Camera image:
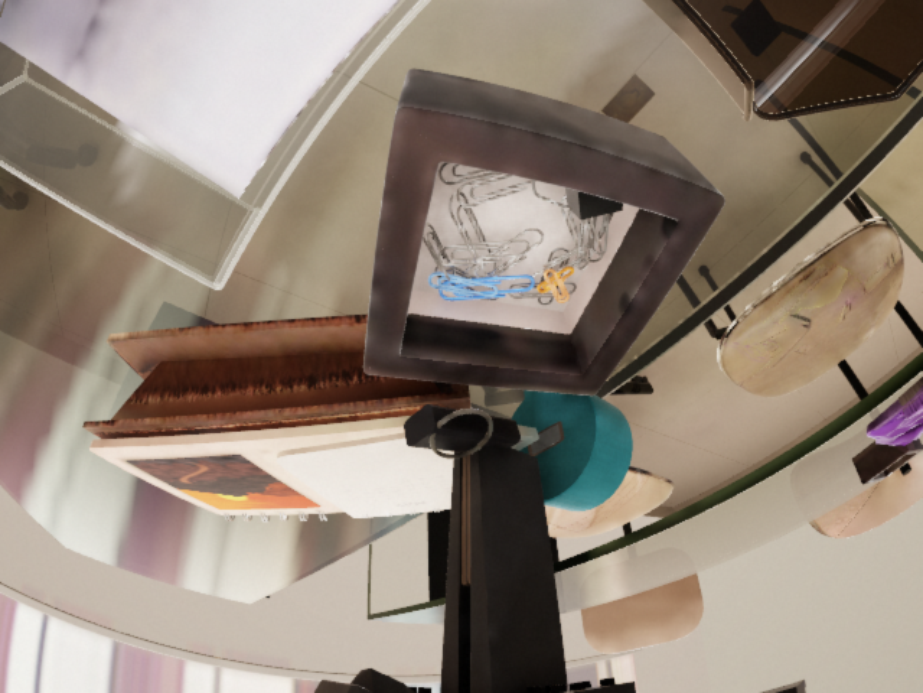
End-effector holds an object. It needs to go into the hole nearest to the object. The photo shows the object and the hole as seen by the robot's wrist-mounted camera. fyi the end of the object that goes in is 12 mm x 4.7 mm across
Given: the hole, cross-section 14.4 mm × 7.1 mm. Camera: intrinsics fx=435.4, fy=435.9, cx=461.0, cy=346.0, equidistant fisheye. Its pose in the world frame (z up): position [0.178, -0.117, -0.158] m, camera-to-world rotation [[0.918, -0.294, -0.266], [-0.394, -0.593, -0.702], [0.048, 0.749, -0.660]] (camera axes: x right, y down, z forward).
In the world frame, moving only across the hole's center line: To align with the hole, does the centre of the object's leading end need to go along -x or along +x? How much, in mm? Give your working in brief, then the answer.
Move toward the bottom of the picture ≈ -2.8 mm, along [-0.58, -0.30, 0.76]
Move to the far side ≈ 3.0 mm, along [-0.67, -0.35, -0.65]
x: -2.8 × -0.58 + 3.0 × -0.67 = -0.4 mm
Final answer: 0.4 mm -x

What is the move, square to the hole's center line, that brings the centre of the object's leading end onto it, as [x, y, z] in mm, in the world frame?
[-0.4, -0.2, -4.1]

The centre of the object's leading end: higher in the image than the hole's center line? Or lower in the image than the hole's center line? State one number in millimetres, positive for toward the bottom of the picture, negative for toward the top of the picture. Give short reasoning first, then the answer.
Leading end at (525, 440), hole at (545, 439)
Gap along the axis ≈ 12.2 mm
Pushed straight in, it lands at (547, 448)
Its miss has a component of 7.6 px toward the bottom of the picture
Scale that way ≈ 2.68 px/mm
Offset = 7.6 / 2.68 = 2.8 mm
Final answer: 2.8

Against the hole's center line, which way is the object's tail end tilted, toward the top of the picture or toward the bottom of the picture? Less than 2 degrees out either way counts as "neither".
down

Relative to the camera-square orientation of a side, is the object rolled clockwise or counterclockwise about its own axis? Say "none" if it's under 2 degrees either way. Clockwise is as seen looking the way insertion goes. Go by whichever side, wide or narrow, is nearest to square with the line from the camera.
counterclockwise

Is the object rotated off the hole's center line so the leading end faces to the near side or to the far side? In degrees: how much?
9 degrees to the far side

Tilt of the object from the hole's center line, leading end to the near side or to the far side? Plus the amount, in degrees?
9 degrees to the far side

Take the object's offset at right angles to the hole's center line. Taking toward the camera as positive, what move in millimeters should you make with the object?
-3.0 mm

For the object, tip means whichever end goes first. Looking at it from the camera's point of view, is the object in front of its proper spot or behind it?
front

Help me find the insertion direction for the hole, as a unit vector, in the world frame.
[0.46, -0.89, 0.00]
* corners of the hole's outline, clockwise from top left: (530, 439), (558, 423), (561, 440), (532, 455)
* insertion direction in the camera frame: [0.77, 0.39, 0.50]
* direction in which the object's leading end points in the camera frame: [0.73, 0.23, 0.64]
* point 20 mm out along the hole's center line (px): (507, 424)
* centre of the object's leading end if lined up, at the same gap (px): (522, 431)
